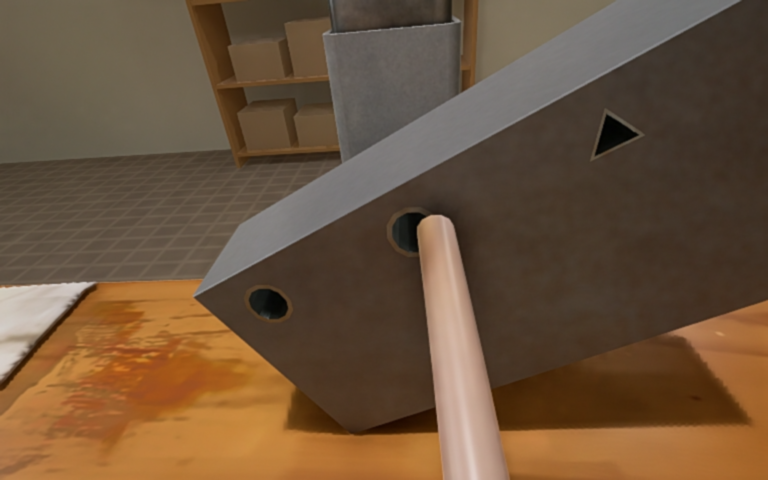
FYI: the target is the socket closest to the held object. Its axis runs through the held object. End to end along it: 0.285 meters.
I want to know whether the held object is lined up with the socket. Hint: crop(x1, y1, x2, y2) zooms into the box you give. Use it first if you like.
crop(350, 150, 530, 330)
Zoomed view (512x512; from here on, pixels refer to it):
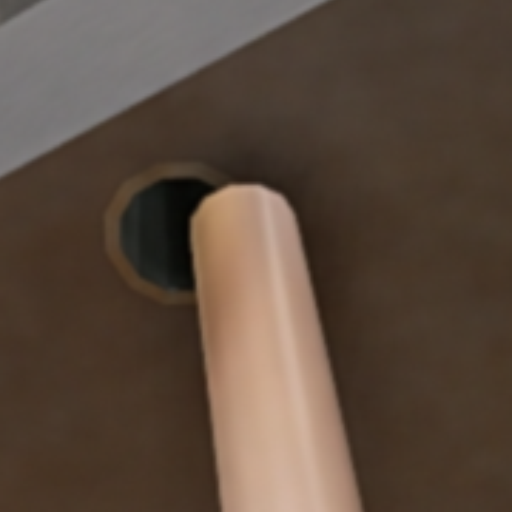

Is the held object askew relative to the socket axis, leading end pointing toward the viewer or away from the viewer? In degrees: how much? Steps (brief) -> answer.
If it were straight, the held object would be seen about 32° from end-on
It's seen about 39° from end-on
Its tail end leans 39 - 32 = 7° away from the viewer, so its leading end points toward the viewer
Final answer: toward, 7°

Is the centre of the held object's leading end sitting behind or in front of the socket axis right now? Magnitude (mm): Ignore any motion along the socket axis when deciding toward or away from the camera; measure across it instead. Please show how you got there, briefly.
Leading end at (242, 224), socket at (182, 236)
Gap along the axis ≈ 2.7 mm
Pushed straight in, it lands at (239, 207)
Its miss has a component of 22.9 px toward the viewer
Scale that way ≈ 9.97 px/mm
Offset = 22.9 / 9.97 = 2.3 mm
Final answer: in front, 2.3 mm

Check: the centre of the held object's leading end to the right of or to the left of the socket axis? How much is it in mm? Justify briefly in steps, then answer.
Leading end at (242, 224), socket at (182, 236)
Gap along the axis ≈ 2.7 mm
Pushed straight in, it lands at (239, 207)
Its miss has a component of 60.3 px to the right
Scale that way ≈ 11.82 px/mm
Offset = 60.3 / 11.82 = 5.1 mm
Final answer: right, 5.1 mm

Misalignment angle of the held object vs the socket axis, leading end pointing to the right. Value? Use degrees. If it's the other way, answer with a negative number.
-1

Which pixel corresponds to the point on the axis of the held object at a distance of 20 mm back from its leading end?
(271, 405)

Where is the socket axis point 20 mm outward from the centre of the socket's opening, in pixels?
(190, 388)

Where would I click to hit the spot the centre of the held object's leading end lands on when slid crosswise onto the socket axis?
(183, 253)

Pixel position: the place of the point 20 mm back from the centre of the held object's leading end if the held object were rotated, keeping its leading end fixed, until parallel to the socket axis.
(265, 382)
